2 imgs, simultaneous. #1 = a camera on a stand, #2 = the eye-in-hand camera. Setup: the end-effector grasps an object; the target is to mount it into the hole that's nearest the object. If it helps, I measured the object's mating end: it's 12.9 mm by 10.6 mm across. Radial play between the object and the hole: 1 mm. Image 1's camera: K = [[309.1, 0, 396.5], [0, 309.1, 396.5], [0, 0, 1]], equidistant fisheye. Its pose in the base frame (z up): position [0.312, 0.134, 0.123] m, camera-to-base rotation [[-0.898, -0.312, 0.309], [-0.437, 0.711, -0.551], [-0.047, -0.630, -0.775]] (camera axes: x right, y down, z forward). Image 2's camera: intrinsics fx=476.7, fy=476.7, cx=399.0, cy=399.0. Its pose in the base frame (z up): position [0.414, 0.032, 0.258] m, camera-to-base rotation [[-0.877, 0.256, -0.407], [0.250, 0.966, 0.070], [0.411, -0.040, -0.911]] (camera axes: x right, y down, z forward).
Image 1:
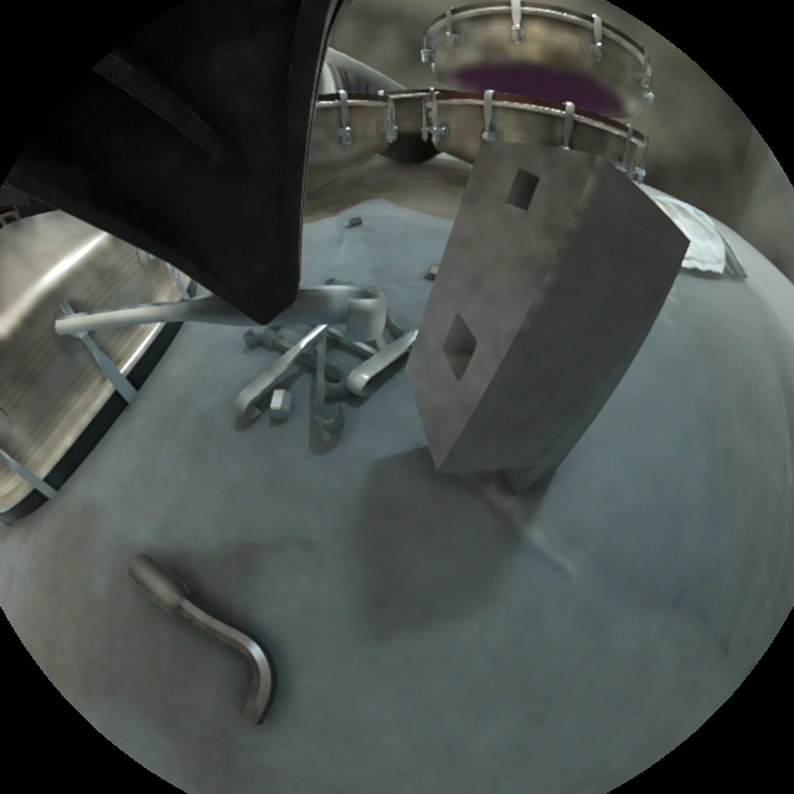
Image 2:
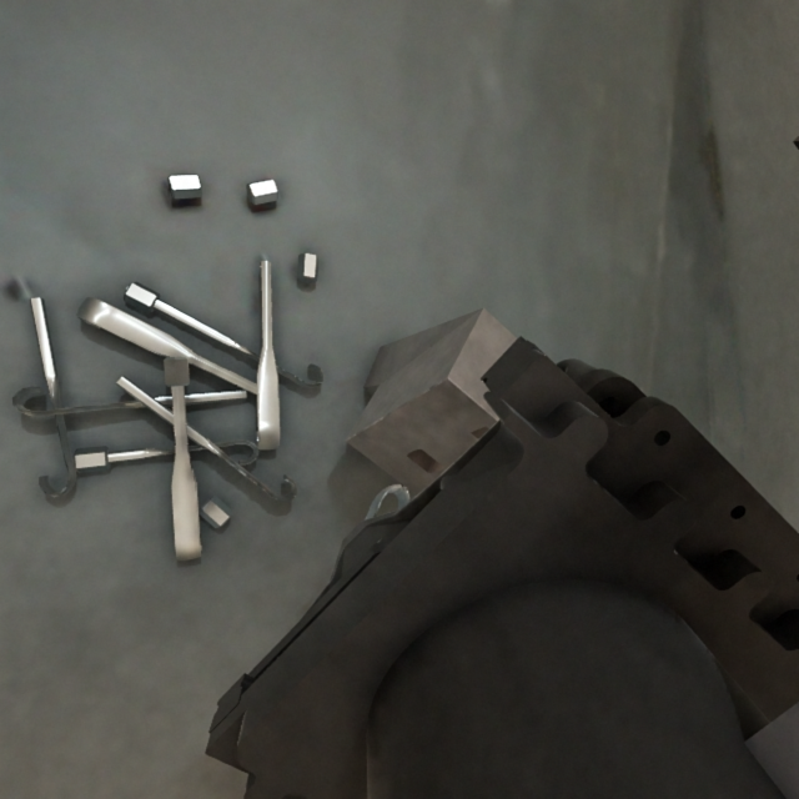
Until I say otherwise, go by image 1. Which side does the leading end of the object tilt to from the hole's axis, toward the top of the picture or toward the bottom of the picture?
Up
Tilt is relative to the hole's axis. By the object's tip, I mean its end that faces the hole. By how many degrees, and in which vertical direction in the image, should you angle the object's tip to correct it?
4° down
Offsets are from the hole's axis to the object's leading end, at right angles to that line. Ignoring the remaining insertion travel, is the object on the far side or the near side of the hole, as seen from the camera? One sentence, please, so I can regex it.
It is on the far side.
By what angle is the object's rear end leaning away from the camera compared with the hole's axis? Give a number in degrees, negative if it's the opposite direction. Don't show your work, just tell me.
0
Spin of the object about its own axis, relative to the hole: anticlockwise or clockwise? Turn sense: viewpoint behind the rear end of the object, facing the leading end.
Anticlockwise
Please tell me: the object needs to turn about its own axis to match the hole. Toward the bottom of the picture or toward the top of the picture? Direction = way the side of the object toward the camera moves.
Down
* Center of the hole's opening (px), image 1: (458, 346)
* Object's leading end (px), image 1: (384, 314)
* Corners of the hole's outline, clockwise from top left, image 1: (457, 310), (478, 343), (458, 384), (441, 348)
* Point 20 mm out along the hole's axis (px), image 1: (382, 337)
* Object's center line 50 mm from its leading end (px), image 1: (183, 316)
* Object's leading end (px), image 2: (399, 488)
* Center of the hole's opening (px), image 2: (425, 461)
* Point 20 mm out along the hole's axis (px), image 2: (406, 499)
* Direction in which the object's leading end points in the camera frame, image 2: [0.43, -0.75, 0.50]
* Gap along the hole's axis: 19 mm
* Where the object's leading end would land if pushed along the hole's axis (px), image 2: (418, 451)
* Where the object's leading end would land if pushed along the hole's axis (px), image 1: (454, 324)
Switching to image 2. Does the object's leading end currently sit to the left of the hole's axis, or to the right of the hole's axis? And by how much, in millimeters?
Left, 5 mm
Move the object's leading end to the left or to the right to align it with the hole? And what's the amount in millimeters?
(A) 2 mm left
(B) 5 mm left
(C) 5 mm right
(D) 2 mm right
C
